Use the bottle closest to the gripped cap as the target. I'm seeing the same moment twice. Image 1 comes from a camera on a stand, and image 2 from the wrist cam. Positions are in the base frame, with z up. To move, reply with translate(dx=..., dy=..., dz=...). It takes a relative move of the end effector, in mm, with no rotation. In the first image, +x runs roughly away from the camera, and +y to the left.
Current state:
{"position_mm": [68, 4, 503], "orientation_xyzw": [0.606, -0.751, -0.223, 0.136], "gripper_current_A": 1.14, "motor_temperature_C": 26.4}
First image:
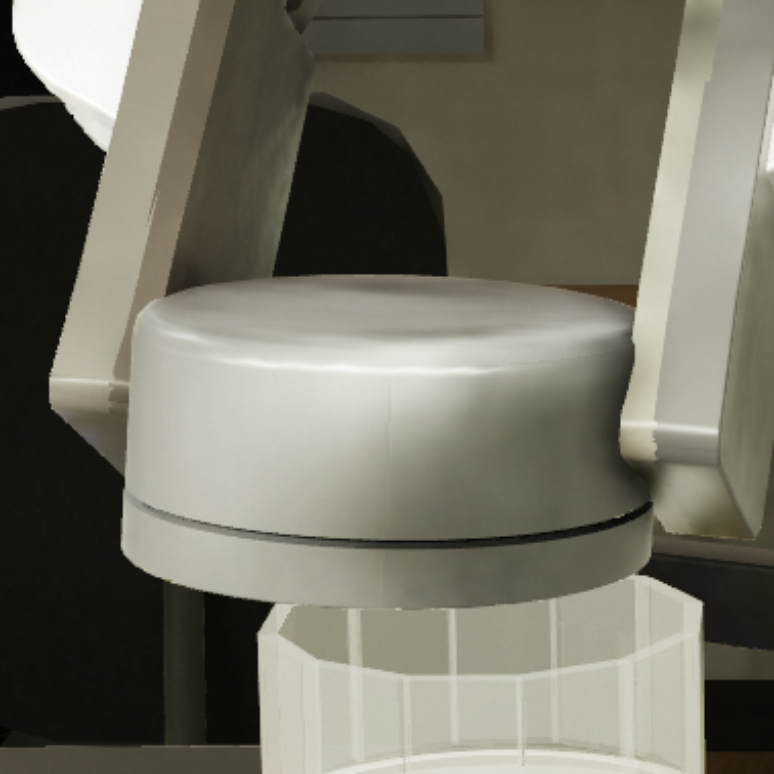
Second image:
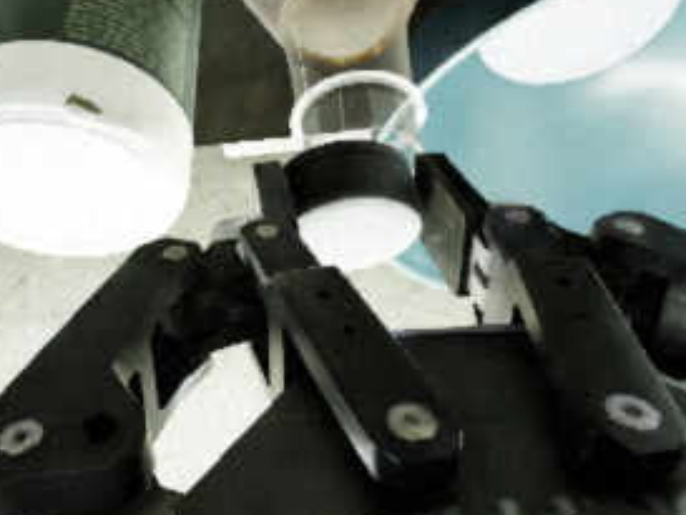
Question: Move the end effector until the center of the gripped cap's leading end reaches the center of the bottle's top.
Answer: translate(dx=0, dy=-7, dz=-5)
